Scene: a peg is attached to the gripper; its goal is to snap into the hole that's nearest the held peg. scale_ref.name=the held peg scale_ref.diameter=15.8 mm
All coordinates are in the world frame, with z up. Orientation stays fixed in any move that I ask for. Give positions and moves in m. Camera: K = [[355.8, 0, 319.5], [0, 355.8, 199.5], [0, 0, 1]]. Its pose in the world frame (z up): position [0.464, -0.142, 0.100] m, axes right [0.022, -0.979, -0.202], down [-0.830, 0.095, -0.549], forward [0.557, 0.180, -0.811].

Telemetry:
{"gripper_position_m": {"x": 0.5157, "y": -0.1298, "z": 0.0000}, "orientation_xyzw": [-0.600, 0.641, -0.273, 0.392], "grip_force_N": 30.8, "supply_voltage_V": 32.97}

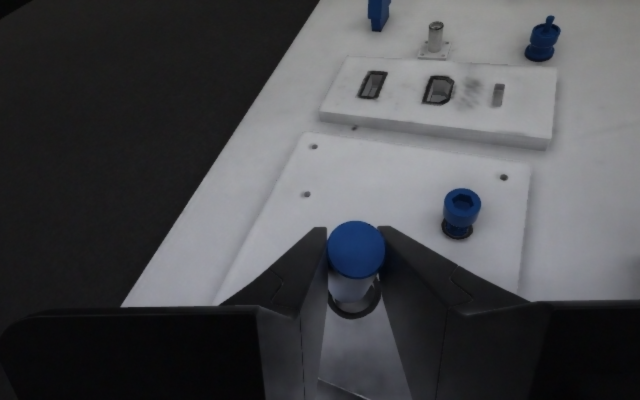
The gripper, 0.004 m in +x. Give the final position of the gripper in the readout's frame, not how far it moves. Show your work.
Now at {"x": 0.5157, "y": -0.1298, "z": 0.0000}
Move by {"x": 0.0040, "y": 0.0000, "z": 0.0000}
x: 0.5157 + 0.0040 = 0.5197
y: -0.1298 + 0.0000 = -0.1298
z: 0.0000 + 0.0000 = 0.0000
=> {"x": 0.5197, "y": -0.1298, "z": 0.0000}

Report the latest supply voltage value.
32.97 V
